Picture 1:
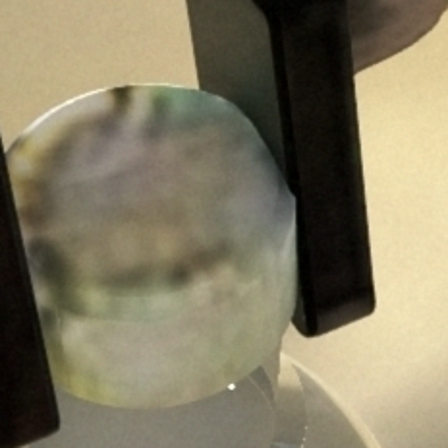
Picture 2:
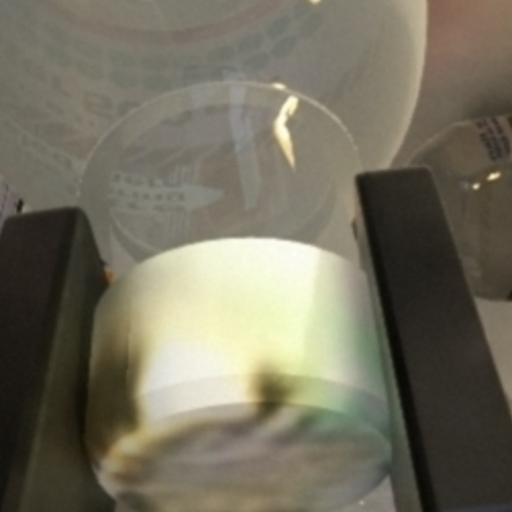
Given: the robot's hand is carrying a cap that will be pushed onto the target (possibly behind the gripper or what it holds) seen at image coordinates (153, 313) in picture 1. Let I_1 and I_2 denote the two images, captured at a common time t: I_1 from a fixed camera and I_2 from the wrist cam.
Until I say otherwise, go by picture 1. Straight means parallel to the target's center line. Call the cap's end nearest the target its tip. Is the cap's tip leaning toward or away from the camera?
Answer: It's leaning away from the camera.

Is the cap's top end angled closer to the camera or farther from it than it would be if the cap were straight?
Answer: It's angled closer to the camera.

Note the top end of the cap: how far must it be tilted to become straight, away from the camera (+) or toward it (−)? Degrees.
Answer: 6°

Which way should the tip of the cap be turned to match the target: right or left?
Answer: Left
